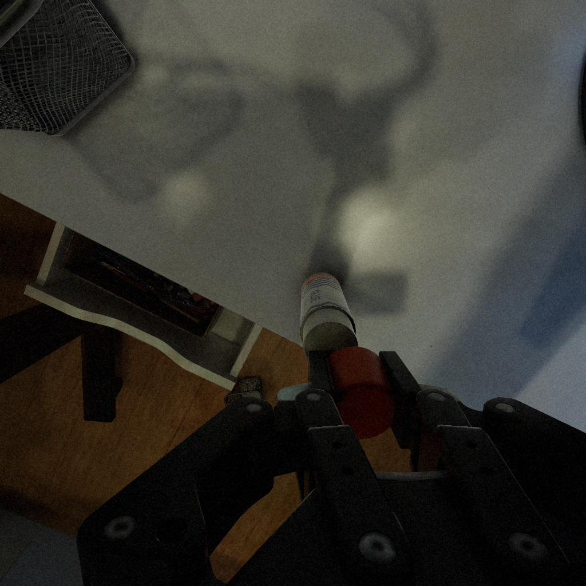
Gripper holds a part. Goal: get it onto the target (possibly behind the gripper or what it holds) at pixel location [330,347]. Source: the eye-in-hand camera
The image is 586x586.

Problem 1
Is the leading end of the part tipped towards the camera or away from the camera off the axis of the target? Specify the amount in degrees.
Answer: Towards, 10°

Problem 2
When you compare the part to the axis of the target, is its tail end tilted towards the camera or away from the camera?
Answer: Away

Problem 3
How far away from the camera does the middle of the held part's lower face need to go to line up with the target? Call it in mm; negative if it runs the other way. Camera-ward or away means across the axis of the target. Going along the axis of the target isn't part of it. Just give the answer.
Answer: -11.4

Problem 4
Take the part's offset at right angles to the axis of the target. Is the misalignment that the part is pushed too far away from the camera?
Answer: Yes

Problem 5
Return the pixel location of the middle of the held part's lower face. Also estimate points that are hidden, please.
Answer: (352, 373)

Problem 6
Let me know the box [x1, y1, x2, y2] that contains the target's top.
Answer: [303, 321, 358, 372]

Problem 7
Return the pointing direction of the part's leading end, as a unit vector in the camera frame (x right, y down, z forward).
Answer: [-0.02, -0.41, 0.91]

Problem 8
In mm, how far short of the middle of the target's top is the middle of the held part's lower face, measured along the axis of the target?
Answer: 4.6 mm

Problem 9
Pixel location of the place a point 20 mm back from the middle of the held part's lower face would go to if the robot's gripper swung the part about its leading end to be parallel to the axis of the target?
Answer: (358, 397)

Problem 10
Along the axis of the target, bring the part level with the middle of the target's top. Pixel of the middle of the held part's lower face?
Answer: (350, 368)
